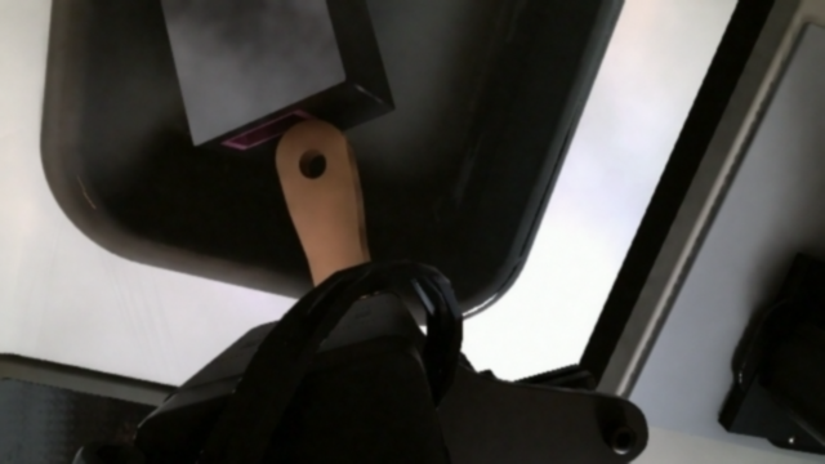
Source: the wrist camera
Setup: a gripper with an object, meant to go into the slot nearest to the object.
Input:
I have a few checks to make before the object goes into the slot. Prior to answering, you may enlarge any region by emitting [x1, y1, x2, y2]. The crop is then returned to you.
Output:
[130, 0, 440, 310]
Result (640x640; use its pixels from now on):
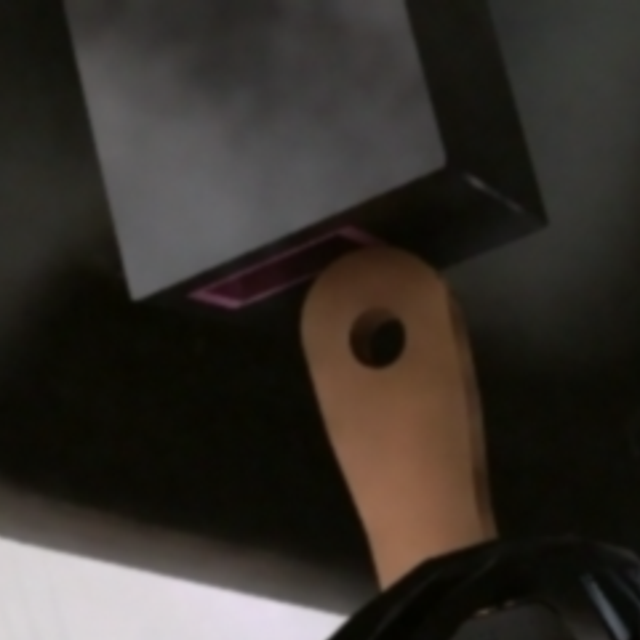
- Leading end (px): (365, 256)
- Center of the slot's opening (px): (288, 269)
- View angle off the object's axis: 68.6 deg
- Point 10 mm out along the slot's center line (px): (304, 333)
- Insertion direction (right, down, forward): [-0.26, -0.96, 0.11]
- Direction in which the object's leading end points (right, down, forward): [-0.26, -0.96, 0.13]
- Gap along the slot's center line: 1 mm
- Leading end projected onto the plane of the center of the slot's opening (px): (363, 248)
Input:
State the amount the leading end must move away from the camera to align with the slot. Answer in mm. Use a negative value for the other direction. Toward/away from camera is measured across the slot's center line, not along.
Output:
+2
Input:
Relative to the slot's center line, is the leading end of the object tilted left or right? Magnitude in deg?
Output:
Right, 0.5 deg
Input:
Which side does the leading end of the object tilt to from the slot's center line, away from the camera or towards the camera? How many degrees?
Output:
Away, 1.1 deg
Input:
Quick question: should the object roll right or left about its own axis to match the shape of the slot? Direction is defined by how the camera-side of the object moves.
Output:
Left
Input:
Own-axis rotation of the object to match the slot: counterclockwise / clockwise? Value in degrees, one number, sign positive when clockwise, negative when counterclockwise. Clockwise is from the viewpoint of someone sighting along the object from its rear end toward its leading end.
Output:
-9.9
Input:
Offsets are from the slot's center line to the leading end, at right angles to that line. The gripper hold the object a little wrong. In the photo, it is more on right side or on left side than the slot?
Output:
Right side
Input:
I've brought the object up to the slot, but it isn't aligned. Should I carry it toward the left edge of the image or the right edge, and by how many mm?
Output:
The left edge, 11 mm
